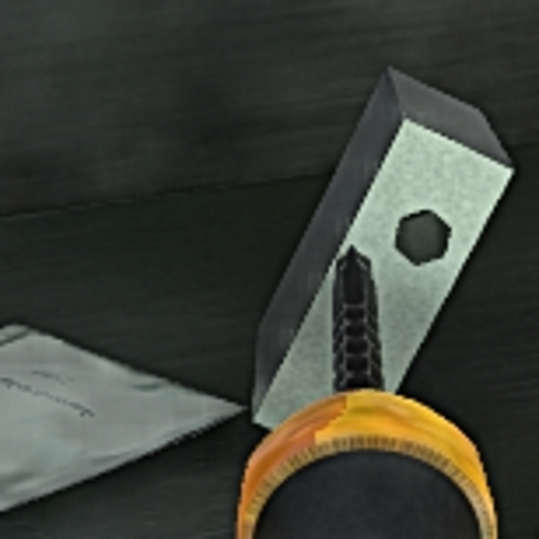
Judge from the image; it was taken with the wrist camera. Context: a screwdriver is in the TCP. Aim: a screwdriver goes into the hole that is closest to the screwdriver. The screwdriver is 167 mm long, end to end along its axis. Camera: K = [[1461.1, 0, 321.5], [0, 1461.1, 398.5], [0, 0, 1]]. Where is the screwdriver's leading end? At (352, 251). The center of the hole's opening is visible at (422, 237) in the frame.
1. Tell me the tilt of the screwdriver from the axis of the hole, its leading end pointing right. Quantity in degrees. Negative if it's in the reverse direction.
+2
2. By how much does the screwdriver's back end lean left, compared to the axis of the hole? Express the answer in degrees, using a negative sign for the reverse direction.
+2
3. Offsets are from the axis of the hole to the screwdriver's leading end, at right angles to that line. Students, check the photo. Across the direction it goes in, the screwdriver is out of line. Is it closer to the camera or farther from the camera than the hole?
Closer
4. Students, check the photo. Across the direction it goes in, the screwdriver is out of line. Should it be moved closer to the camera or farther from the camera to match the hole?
Farther
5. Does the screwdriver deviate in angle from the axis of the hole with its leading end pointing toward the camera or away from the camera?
Toward
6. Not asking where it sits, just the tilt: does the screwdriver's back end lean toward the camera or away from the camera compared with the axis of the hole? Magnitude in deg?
4 degrees away
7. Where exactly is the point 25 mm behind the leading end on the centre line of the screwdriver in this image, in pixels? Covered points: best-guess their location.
(355, 320)
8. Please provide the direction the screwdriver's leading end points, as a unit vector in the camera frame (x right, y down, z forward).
[0.00, -0.46, 0.89]
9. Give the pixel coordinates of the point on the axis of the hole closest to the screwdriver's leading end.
(437, 286)
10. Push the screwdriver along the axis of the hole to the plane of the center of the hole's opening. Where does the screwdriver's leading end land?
(346, 205)
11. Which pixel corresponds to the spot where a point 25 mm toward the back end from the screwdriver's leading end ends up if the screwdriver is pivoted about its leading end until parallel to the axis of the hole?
(359, 305)
